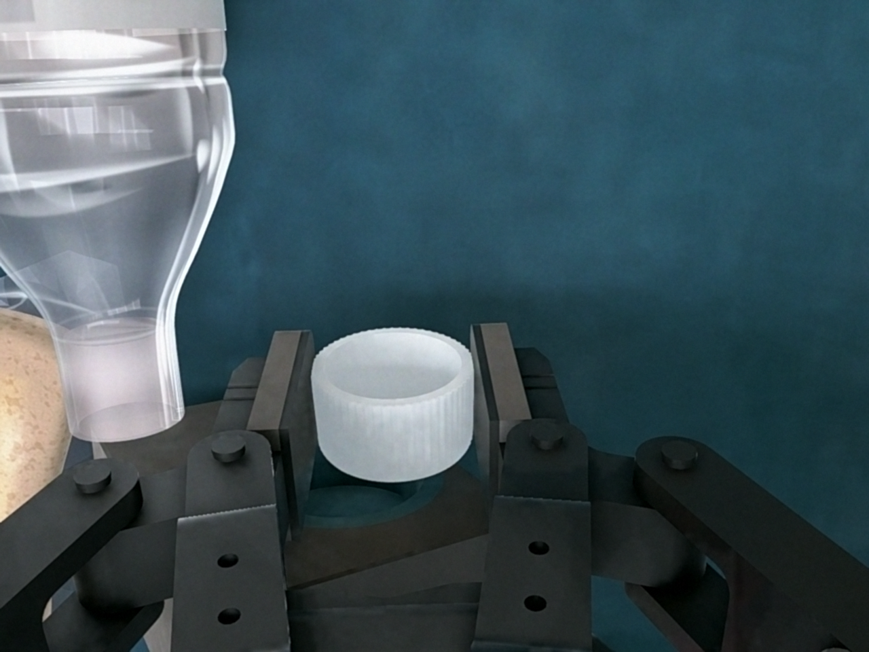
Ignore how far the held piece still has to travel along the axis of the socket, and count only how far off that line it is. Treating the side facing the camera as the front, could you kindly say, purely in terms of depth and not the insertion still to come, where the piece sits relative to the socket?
In front of it
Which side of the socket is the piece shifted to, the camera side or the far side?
The camera side, 3.3 mm.
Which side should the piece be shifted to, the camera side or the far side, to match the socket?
The far side, 3.3 mm.
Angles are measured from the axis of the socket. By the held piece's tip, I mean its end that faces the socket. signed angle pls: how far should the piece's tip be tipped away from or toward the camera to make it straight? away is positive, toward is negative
-9°
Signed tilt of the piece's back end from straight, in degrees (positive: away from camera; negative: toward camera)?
-9°
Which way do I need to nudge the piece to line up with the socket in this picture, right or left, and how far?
Left, 11.0 mm
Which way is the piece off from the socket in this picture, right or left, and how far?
Right, 11.0 mm
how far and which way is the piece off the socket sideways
11.0 mm right
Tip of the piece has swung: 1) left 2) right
2
